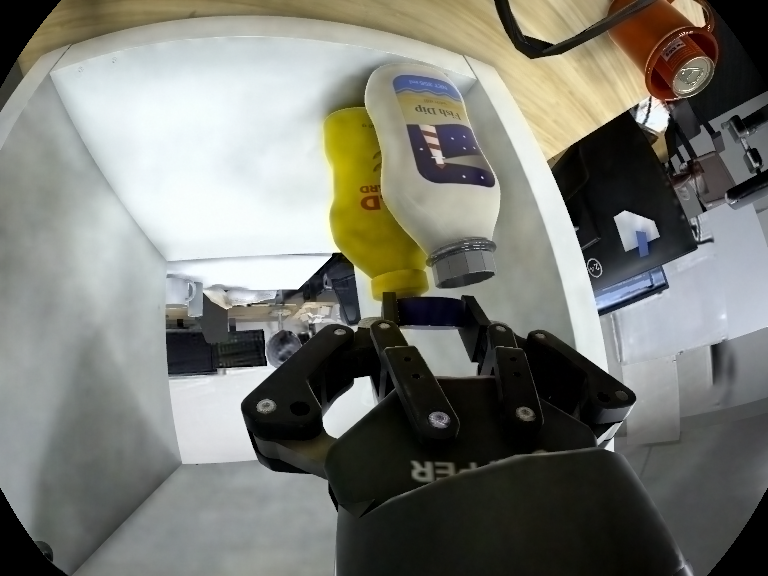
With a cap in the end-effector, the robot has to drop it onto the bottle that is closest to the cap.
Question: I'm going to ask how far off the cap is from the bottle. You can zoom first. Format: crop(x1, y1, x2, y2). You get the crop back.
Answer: crop(310, 220, 530, 440)
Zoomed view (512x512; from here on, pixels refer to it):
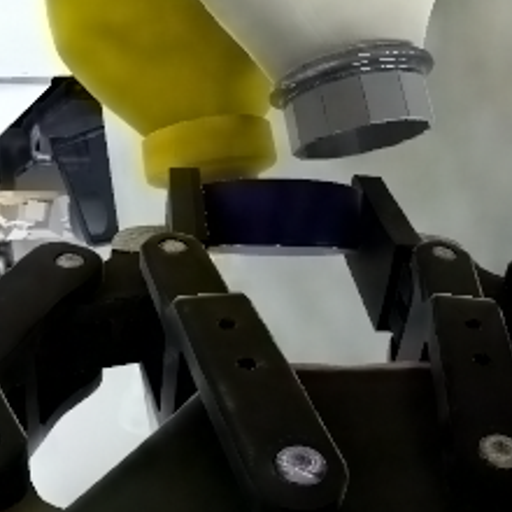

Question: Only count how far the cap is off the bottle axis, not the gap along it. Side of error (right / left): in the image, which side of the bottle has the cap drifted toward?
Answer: Left

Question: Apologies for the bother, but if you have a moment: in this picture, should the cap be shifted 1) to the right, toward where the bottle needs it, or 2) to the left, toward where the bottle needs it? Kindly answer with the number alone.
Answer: 1

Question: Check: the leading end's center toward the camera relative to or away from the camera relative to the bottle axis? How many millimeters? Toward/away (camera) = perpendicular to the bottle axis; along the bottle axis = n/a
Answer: Unclear from this view: somewhere between 3.0 mm toward and 8.0 mm away. A closer look or another angle would help.

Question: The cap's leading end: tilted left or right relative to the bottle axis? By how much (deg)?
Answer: Right, 12°

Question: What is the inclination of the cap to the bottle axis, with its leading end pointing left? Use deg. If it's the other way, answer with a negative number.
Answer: -12

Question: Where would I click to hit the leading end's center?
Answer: [277, 191]

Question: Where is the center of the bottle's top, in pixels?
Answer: [364, 140]

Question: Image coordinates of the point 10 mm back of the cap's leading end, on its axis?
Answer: [276, 233]

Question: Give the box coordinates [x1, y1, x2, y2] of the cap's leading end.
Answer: [193, 177, 360, 203]

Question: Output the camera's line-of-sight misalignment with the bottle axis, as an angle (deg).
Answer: 78°

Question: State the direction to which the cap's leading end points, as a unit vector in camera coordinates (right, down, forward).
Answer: [0.04, -0.98, 0.19]

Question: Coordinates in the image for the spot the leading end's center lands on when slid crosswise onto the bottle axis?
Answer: [370, 168]

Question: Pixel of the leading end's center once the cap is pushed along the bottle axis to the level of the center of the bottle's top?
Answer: [272, 165]
